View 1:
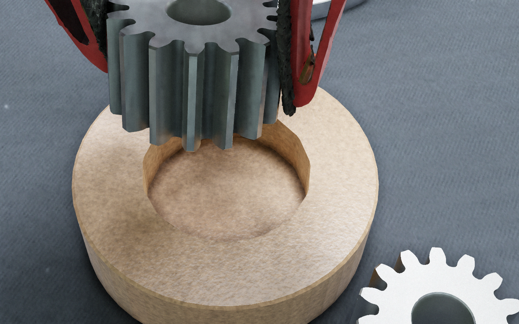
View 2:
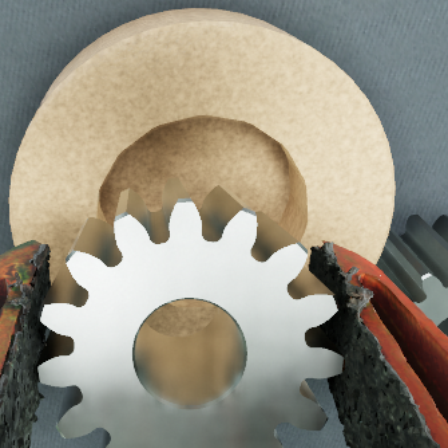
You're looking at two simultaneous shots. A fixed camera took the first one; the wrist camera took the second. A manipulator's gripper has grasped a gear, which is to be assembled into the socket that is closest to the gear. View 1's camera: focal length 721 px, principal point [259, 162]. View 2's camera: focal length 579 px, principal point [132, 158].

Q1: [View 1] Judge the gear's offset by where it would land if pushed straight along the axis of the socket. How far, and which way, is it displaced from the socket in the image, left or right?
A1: 8 mm left

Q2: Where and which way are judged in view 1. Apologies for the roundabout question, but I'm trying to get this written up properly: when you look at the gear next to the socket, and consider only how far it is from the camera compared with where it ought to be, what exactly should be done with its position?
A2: Move it closer to the camera

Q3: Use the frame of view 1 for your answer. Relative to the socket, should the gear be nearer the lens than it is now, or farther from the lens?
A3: Nearer

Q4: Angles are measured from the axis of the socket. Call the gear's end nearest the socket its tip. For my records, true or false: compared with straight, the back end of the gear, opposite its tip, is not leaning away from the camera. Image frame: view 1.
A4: False

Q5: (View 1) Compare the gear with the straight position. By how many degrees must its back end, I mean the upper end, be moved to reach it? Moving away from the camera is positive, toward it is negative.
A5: -16°

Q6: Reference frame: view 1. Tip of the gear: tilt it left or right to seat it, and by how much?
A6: Right by 4°
